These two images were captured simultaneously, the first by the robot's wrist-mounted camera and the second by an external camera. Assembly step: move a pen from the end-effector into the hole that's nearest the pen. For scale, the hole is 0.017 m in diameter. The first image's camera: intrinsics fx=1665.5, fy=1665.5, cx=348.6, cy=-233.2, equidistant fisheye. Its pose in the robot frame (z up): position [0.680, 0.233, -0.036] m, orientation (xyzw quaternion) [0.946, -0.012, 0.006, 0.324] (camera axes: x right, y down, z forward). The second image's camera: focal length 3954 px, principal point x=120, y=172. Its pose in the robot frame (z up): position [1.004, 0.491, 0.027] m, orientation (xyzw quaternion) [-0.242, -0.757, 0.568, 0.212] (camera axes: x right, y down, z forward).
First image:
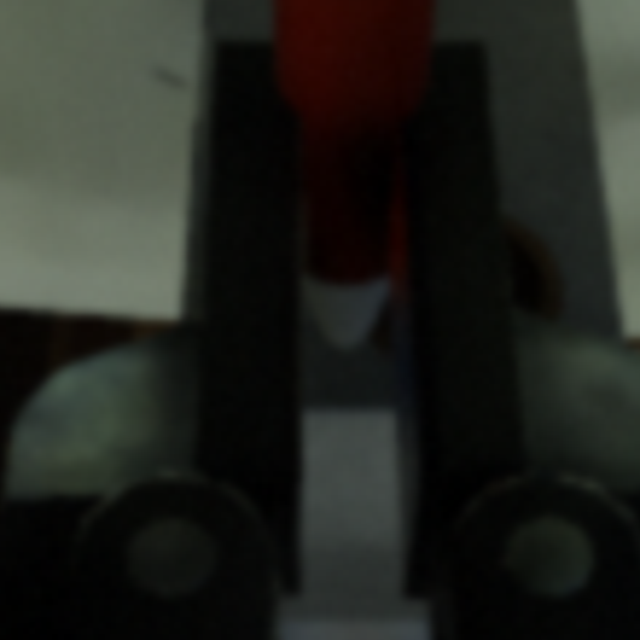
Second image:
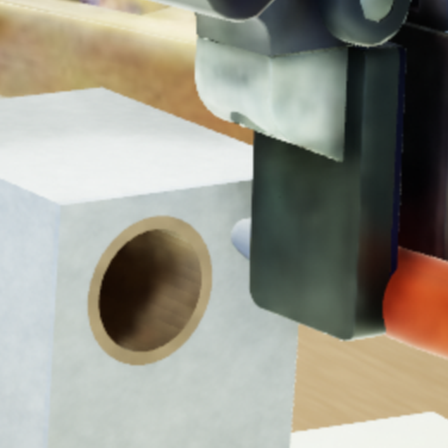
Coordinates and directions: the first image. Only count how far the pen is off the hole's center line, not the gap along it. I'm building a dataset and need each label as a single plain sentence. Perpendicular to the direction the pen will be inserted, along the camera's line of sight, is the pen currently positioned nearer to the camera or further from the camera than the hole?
It is positioned nearer to the camera.
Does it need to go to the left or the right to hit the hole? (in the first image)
right
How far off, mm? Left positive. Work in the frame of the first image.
10.1 mm
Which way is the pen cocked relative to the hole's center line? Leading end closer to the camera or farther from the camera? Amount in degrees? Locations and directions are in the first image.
2° farther
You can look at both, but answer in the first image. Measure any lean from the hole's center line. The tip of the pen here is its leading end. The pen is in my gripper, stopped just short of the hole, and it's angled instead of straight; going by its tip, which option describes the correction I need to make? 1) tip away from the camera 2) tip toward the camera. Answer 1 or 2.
2
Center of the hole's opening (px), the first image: x=456, y=288
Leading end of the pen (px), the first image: x=345, y=329
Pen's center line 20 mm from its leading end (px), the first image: x=347, y=204
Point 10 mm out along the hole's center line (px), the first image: x=463, y=227
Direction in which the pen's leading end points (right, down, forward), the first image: [-0.01, 0.76, 0.64]
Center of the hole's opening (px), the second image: x=150, y=290
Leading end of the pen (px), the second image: x=241, y=234
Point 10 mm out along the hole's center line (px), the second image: x=195, y=310
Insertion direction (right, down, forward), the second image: [-0.58, -0.24, 0.78]
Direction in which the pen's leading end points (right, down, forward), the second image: [-0.58, -0.20, 0.79]
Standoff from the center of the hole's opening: 5.0 mm
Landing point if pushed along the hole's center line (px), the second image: x=219, y=224
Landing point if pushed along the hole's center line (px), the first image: x=344, y=358
